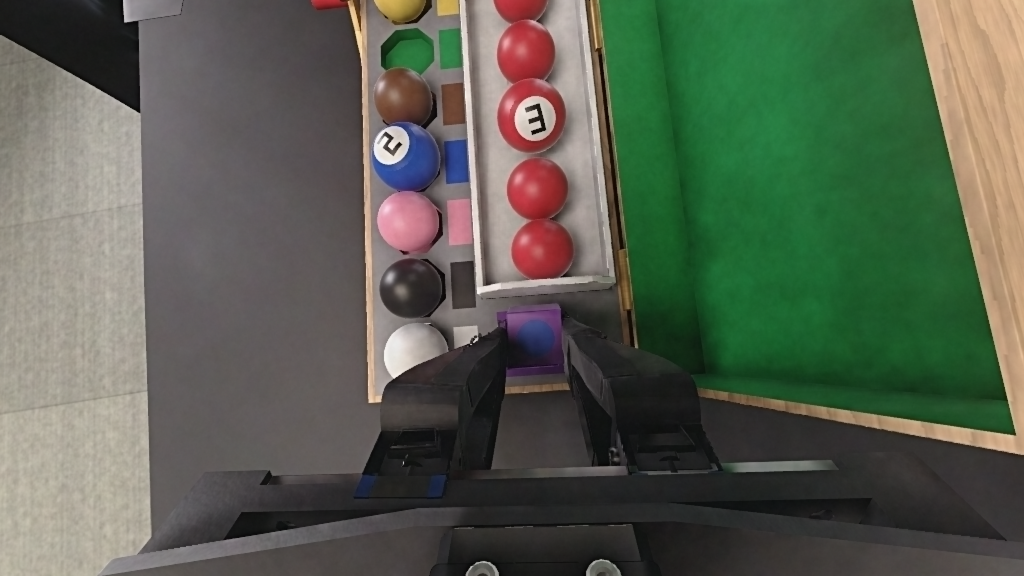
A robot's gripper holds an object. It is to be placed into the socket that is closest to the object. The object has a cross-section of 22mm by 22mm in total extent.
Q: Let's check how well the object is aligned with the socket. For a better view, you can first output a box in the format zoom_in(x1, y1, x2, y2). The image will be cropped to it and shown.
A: zoom_in(470, 240, 600, 370)
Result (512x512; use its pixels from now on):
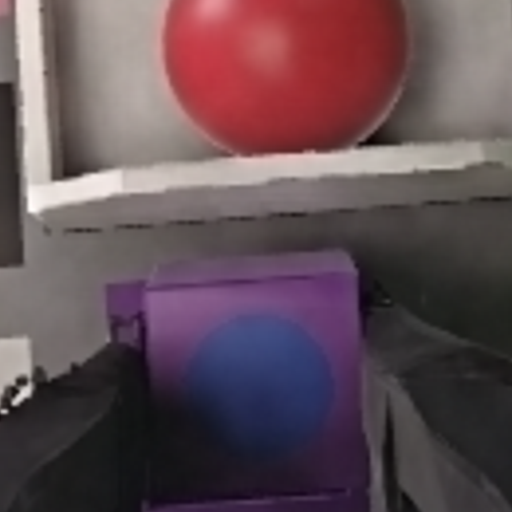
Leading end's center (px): (258, 350)
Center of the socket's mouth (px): (239, 402)
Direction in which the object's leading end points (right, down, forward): [0.06, -0.07, 1.00]
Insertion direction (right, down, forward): [0.06, 0.14, 0.99]

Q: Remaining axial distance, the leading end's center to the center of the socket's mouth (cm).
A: Can't tell exactly from nearly end-on: roughly 0 to 2 cm. A side view would settle it.
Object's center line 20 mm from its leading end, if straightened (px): (258, 344)
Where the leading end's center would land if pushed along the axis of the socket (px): (257, 355)

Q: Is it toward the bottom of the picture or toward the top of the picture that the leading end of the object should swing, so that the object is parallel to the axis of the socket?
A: Down

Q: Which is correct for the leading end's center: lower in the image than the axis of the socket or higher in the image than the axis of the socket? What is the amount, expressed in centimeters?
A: Higher, 0.6 cm

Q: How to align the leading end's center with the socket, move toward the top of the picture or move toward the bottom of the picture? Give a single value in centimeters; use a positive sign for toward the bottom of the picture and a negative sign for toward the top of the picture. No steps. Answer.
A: 0.6

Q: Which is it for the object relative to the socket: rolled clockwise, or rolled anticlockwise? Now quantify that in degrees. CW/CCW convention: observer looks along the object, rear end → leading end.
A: Anticlockwise, 0.8 deg

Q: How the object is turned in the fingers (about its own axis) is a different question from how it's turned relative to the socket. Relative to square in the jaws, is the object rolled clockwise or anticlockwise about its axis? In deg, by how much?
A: Anticlockwise, 1.2 deg
